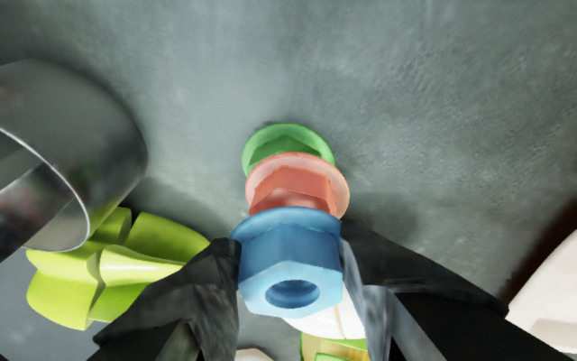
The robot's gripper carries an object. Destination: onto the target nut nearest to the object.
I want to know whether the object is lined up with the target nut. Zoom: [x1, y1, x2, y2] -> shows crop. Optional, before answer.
[190, 150, 370, 330]
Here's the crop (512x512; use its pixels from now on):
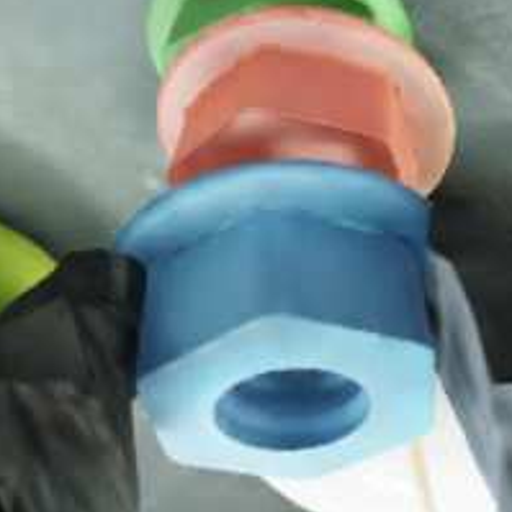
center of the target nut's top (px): [289, 208]
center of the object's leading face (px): [283, 282]
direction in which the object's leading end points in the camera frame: [-0.05, -0.62, 0.78]
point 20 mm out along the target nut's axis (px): [262, 384]
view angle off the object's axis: 53 deg
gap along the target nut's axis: 8.2 mm
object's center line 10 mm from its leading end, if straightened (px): [269, 375]
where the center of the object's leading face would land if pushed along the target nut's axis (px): [292, 219]
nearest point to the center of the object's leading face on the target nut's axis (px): [280, 271]
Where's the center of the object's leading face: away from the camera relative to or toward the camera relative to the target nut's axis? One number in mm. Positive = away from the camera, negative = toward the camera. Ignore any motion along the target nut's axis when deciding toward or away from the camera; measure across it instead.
1.5
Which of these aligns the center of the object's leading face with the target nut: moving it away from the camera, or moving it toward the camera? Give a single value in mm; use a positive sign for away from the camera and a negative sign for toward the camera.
-1.5
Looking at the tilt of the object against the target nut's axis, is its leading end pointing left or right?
left
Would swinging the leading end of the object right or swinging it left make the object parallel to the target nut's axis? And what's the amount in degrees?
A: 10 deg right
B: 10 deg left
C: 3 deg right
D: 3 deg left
A
